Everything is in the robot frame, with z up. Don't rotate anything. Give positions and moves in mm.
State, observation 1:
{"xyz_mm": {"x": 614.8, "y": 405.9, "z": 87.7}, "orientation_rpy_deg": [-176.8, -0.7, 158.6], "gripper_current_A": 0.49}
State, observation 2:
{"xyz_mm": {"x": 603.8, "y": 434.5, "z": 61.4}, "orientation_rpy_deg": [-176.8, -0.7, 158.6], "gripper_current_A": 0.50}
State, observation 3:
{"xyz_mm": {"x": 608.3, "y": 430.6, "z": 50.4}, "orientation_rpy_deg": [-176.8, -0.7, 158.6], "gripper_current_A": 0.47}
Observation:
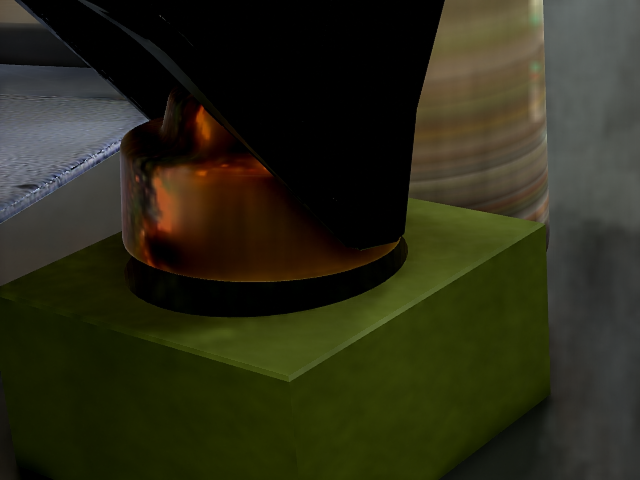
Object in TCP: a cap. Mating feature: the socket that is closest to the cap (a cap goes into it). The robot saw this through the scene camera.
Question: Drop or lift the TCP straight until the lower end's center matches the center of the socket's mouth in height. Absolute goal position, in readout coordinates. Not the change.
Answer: {"x": 608.3, "y": 430.6, "z": 45.9}
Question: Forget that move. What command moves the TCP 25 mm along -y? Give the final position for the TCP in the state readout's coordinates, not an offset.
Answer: {"x": 608.3, "y": 405.6, "z": 50.4}
